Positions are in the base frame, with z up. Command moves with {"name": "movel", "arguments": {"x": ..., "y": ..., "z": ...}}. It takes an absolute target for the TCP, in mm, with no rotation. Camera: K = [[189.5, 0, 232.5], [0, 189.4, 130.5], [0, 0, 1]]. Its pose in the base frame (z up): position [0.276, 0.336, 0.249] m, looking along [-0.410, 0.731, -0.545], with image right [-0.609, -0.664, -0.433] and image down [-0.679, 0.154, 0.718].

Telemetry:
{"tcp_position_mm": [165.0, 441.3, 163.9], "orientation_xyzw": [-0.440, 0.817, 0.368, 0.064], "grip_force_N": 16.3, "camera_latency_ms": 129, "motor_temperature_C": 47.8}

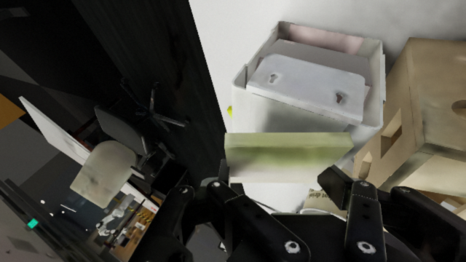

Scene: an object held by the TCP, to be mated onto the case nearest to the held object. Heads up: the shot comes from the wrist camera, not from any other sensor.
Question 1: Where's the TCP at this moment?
[165.0, 441.3, 163.9]
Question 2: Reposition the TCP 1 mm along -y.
{"name": "movel", "arguments": {"x": 165.0, "y": 440.3, "z": 163.9}}
